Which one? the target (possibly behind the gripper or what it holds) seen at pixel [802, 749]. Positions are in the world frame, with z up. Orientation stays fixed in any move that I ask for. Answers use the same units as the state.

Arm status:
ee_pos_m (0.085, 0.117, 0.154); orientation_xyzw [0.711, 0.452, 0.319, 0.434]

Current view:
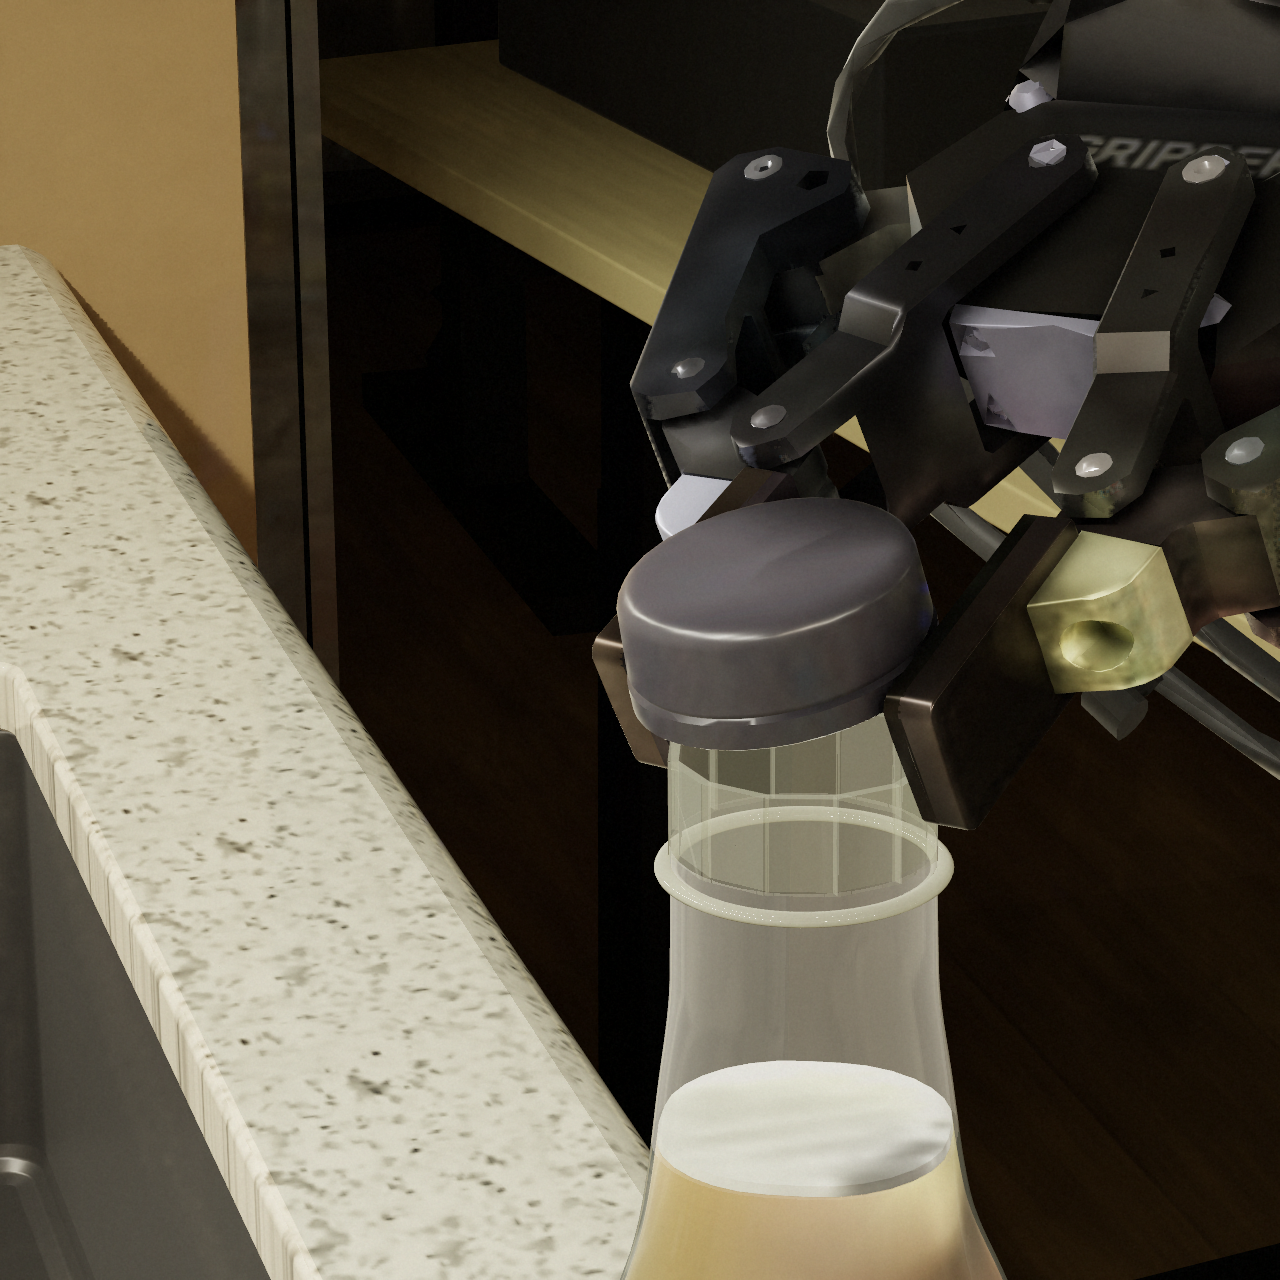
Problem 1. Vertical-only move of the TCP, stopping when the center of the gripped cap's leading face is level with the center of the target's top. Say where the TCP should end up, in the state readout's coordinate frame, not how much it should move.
(0.085, 0.117, 0.144)
